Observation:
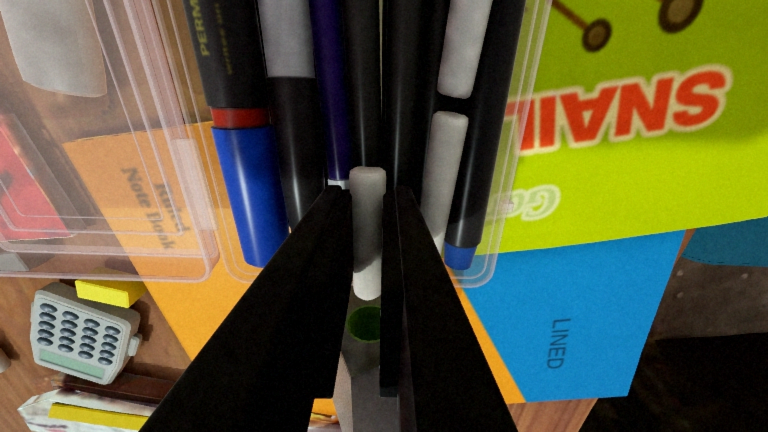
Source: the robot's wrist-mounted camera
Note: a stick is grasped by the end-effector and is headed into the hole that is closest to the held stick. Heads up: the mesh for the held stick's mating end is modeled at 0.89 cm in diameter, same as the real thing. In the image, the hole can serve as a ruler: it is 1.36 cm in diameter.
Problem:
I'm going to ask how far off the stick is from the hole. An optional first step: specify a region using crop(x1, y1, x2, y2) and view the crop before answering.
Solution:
crop(260, 180, 460, 380)
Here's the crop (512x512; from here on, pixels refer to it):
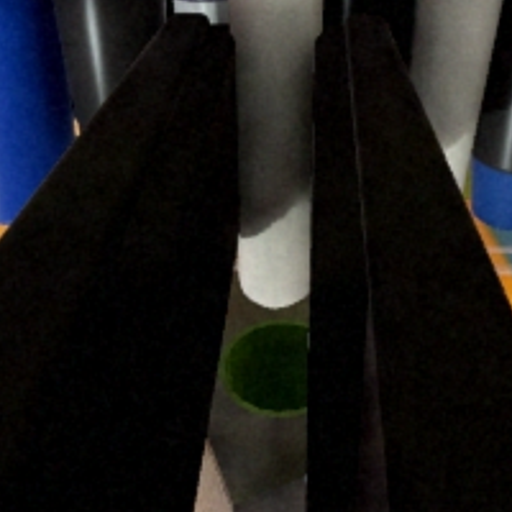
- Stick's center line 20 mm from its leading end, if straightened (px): (276, 133)
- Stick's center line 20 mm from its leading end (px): (276, 128)
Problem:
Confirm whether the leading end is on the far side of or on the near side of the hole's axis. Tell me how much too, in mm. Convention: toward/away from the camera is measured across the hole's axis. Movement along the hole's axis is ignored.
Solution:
0.4 mm to the far side
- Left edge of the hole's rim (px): (224, 365)
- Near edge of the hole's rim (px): (282, 411)
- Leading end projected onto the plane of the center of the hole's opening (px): (277, 361)
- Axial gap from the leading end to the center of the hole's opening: 11.1 mm
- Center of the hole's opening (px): (282, 364)
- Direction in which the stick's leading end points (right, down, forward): [-0.02, 0.93, 0.37]
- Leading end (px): (277, 288)
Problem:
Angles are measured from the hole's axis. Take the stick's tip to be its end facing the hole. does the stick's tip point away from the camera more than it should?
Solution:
no
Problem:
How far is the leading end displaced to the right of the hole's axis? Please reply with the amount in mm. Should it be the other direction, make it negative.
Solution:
-0.6
